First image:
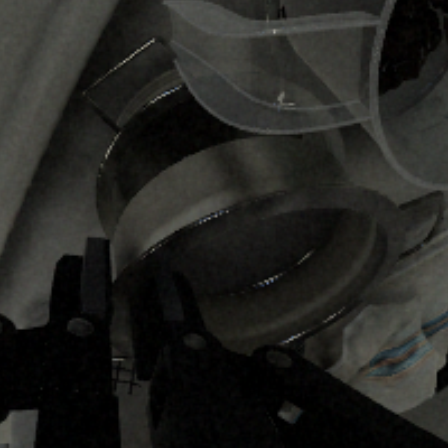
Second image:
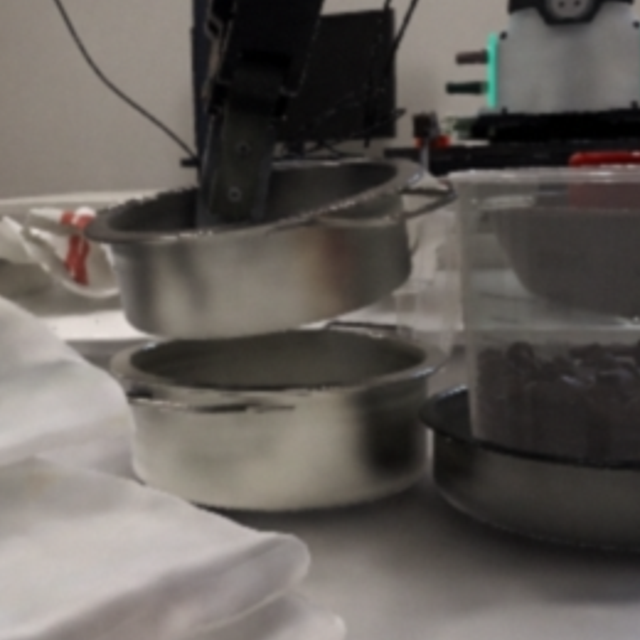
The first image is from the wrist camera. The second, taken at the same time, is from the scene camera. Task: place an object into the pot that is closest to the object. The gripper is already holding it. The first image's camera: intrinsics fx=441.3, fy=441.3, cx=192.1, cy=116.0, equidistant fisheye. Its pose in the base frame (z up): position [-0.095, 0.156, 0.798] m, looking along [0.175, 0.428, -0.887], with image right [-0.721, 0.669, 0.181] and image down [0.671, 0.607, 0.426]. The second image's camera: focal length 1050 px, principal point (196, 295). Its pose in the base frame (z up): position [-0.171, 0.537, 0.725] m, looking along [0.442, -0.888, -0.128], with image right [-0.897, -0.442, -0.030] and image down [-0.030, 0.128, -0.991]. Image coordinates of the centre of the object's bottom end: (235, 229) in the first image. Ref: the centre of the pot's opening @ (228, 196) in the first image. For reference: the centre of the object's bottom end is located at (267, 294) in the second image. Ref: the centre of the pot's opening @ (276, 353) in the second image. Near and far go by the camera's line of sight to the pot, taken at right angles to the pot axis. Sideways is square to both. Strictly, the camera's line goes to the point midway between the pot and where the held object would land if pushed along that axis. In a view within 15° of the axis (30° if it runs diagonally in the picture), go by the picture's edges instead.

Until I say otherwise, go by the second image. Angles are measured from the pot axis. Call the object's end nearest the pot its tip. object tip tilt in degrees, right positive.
9

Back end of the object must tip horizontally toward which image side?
Right

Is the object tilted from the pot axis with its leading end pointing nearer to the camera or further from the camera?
further

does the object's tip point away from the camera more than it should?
yes

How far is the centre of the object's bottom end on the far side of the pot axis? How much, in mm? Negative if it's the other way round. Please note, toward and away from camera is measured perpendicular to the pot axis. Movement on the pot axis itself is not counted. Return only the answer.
1

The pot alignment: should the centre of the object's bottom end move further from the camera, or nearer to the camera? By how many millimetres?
1 mm nearer
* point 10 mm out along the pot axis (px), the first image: (235, 212)
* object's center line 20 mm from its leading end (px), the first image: (253, 276)
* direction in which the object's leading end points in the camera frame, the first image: [-0.22, -0.58, 0.78]
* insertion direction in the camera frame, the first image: [-0.18, -0.43, 0.89]
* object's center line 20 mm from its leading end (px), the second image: (256, 228)
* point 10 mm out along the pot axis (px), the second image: (275, 320)
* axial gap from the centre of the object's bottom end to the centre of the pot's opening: 17 mm
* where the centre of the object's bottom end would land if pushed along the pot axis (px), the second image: (269, 353)
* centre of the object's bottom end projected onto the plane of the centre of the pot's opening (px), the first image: (223, 200)
